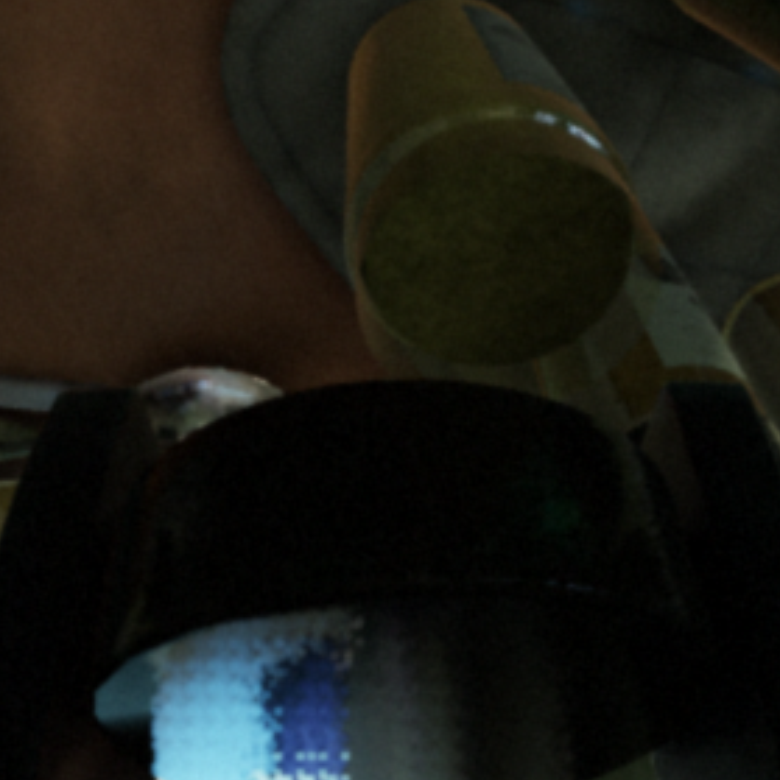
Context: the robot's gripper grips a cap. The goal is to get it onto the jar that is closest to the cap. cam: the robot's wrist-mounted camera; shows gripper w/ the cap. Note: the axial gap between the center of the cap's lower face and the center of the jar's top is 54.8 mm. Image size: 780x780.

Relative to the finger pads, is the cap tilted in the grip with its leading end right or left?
Left
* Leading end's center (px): [397, 580]
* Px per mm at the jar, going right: 7.3
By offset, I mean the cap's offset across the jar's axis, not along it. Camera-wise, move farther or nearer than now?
Farther
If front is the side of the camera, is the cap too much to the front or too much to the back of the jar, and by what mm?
Too much to the front, 8.0 mm.
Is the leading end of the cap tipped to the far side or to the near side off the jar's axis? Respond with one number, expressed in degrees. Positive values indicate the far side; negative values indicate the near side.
-4
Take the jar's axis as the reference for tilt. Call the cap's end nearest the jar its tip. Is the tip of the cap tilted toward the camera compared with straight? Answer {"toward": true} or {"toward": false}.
{"toward": true}
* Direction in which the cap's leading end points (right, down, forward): [-0.10, -0.76, 0.64]
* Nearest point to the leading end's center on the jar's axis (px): [596, 600]
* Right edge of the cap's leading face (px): [675, 536]
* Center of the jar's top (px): [501, 261]
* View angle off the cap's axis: 59°
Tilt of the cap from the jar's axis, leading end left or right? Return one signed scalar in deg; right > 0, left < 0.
1
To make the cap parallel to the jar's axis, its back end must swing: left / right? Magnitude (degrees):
1° right
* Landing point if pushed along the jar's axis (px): [377, 231]
